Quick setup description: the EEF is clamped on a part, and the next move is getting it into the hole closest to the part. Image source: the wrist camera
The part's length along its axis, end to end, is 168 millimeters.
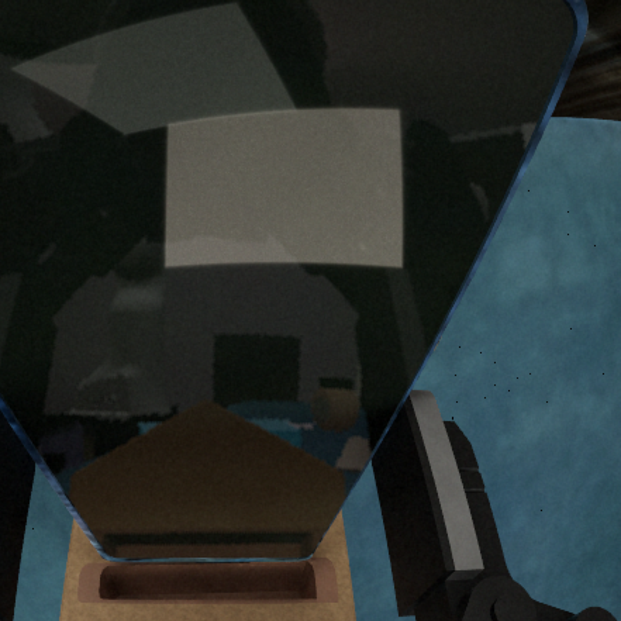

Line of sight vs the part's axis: 18°
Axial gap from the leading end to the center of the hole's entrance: 6.2 mm
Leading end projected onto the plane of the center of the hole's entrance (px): (205, 559)
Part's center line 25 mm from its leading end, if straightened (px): (204, 513)
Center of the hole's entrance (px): (207, 580)
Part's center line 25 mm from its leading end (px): (204, 526)

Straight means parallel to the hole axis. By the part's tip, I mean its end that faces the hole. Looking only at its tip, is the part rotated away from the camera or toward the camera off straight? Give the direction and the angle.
Away from the camera, 9°
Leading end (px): (205, 551)

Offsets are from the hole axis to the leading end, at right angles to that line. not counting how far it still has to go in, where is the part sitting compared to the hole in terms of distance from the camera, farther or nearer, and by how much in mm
farther, 8.1 mm

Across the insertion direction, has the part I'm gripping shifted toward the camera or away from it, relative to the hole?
It has shifted away from the camera.
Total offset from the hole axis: 8.1 mm
